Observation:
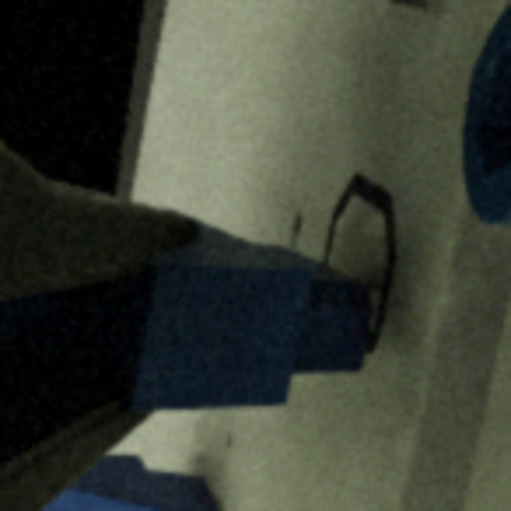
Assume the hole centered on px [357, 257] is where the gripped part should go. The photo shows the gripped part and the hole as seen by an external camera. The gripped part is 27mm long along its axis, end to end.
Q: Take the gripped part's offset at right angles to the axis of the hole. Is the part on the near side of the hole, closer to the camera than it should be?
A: Yes
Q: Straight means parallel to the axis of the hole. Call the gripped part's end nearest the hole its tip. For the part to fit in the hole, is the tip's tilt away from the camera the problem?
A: Yes
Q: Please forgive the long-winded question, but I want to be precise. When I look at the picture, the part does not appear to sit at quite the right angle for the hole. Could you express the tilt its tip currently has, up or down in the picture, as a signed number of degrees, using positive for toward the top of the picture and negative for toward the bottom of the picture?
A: +6°
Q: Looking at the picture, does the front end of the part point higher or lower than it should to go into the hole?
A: higher
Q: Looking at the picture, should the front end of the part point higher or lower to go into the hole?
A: lower
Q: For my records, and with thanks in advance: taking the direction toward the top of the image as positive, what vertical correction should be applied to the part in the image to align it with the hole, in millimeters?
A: +5.1 mm
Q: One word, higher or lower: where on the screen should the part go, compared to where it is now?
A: higher
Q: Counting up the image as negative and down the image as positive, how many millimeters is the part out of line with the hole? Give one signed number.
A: +5.1 mm
